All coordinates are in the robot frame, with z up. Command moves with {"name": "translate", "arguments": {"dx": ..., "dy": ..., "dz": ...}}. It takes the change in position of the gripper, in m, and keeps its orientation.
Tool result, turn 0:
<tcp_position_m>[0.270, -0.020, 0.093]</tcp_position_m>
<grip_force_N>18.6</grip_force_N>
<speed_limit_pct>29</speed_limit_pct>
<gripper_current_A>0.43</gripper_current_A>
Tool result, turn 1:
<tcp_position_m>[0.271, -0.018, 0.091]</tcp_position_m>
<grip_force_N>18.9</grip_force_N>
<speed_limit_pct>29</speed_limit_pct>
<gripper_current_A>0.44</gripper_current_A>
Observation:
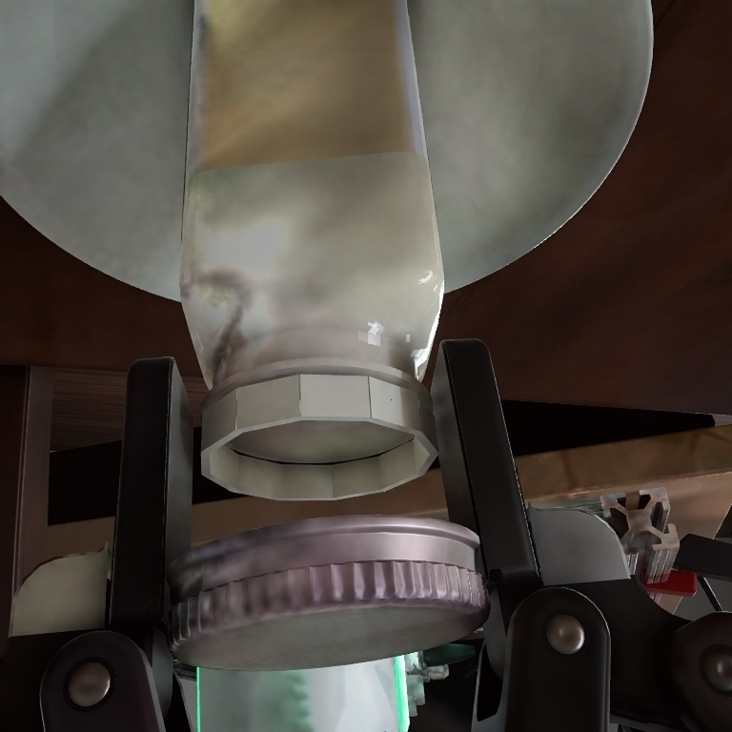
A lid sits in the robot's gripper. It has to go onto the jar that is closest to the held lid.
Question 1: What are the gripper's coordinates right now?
[0.271, -0.018, 0.091]

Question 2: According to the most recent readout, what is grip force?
18.9 N

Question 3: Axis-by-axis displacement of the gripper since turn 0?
[0.001, 0.002, -0.002]

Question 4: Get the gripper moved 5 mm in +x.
{"name": "translate", "arguments": {"dx": 0.005, "dy": 0.000, "dz": 0.000}}

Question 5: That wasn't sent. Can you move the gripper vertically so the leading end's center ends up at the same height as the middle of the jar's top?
{"name": "translate", "arguments": {"dx": 0.000, "dy": 0.000, "dz": -0.019}}
